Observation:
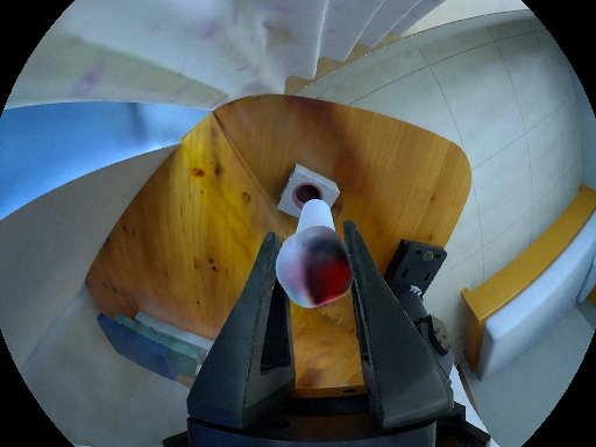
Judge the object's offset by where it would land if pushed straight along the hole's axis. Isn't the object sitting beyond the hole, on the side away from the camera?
Yes
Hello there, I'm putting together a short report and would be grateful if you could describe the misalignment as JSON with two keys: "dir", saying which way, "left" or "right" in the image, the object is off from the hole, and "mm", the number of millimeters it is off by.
{"dir": "right", "mm": 7}
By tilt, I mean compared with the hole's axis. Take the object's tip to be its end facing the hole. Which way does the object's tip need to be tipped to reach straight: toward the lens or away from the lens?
Toward the lens, by 10°.
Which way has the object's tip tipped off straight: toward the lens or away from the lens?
Away from the lens, by 10°.
